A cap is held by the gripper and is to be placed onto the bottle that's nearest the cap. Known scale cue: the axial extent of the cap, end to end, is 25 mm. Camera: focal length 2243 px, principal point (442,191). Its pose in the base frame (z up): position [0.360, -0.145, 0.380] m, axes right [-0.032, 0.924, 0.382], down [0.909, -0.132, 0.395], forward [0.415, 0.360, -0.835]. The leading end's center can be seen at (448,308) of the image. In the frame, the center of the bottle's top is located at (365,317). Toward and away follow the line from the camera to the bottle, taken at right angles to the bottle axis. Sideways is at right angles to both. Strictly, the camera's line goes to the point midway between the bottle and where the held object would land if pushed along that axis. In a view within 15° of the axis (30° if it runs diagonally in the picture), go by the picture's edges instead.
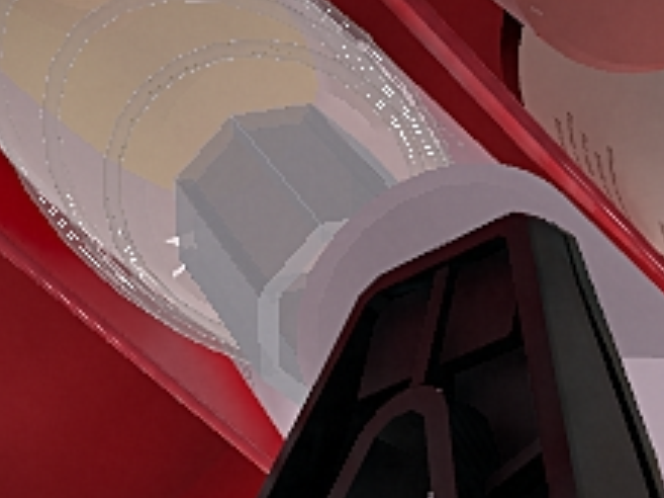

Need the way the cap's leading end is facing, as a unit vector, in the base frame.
[-0.05, 0.00, -1.00]

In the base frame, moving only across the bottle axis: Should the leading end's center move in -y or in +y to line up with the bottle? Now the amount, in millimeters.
-y, 2 mm

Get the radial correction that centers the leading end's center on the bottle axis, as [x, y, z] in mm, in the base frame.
[5.2, -2.0, 0.0]

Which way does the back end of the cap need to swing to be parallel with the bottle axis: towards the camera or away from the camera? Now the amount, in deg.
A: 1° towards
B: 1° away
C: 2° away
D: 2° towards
D

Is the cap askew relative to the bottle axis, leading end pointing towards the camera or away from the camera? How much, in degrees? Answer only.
Towards, 2°

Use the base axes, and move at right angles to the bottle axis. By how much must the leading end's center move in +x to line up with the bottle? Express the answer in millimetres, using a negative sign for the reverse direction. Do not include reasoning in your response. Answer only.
5

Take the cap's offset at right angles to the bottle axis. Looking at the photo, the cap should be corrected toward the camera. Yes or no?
No

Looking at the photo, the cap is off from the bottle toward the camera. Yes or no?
Yes

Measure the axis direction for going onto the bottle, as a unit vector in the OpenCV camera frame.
[-0.38, -0.40, 0.84]

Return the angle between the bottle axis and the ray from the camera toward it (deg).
34°

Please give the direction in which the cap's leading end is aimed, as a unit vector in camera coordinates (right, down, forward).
[-0.38, -0.44, 0.81]

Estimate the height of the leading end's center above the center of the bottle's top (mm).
10 mm

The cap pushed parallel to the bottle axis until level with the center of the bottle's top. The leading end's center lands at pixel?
(393,246)

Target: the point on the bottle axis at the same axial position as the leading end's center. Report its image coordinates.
(417,383)
